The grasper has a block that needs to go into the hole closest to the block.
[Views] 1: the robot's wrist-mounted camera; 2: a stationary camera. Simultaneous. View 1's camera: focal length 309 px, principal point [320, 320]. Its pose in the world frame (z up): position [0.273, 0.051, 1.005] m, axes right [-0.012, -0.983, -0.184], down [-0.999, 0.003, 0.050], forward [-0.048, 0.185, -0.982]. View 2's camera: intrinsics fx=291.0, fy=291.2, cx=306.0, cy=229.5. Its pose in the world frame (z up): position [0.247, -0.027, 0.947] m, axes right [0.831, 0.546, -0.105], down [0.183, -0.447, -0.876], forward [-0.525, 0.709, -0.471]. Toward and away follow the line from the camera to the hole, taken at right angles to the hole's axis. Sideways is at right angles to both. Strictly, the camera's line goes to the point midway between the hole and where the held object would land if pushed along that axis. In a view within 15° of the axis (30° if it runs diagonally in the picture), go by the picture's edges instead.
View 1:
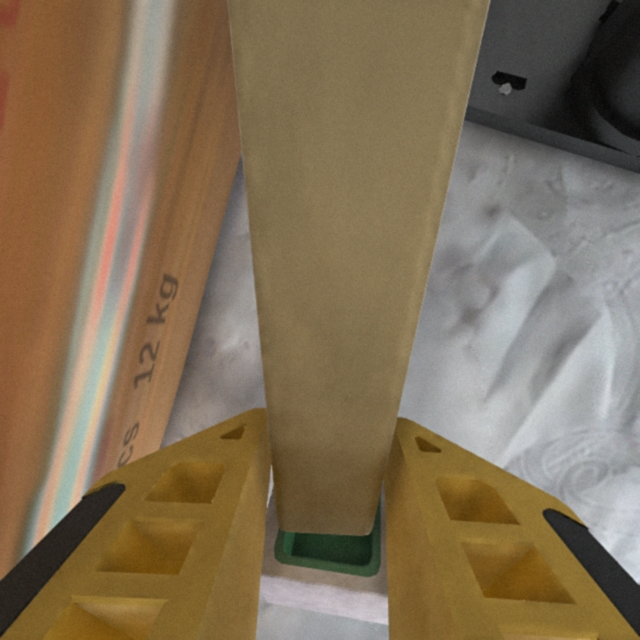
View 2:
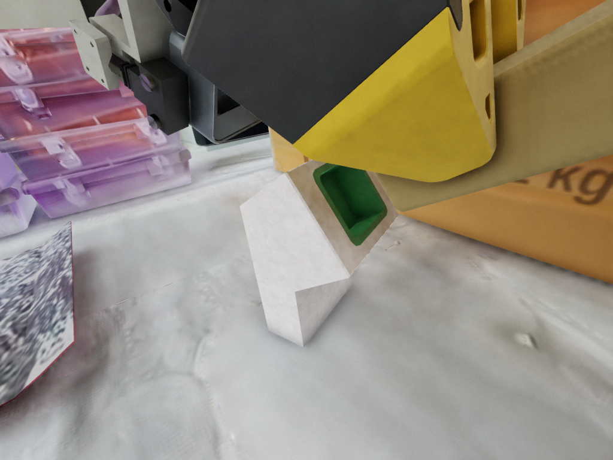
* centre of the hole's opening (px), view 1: [330, 514]
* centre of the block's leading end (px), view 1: [325, 493]
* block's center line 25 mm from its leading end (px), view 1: [328, 439]
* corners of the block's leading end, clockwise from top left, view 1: [288, 457], [363, 460], [370, 538], [278, 534]
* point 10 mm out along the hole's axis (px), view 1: [327, 499]
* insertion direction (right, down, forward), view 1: [0.11, 0.82, 0.56]
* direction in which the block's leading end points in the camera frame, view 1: [-0.02, 0.85, 0.52]
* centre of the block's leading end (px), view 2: [393, 167]
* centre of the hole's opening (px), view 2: [354, 194]
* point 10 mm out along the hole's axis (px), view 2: [375, 183]
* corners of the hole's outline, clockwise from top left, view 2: [317, 176], [353, 154], [384, 209], [355, 240]
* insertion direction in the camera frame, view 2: [-0.65, 0.31, 0.69]
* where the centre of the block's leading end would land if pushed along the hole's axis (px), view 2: [350, 189]
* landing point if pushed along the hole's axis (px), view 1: [330, 521]

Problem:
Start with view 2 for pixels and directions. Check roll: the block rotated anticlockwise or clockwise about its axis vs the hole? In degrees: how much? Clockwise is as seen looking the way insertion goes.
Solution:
anticlockwise, 7 deg

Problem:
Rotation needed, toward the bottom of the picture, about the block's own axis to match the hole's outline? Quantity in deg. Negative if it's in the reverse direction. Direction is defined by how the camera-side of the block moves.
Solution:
-7

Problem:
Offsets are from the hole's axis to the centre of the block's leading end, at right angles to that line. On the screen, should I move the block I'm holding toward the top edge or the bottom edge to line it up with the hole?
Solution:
bottom

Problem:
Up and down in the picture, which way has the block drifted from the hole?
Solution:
Up

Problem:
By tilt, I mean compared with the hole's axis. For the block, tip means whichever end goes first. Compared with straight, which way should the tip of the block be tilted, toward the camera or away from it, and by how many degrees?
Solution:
Toward the camera, 7°

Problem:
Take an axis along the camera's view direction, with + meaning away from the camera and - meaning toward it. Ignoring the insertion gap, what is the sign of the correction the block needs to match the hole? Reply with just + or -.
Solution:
+

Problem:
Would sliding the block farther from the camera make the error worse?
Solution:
No

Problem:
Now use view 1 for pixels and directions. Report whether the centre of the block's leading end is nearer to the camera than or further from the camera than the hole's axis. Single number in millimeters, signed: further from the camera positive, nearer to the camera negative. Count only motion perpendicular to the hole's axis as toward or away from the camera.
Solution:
-2.3
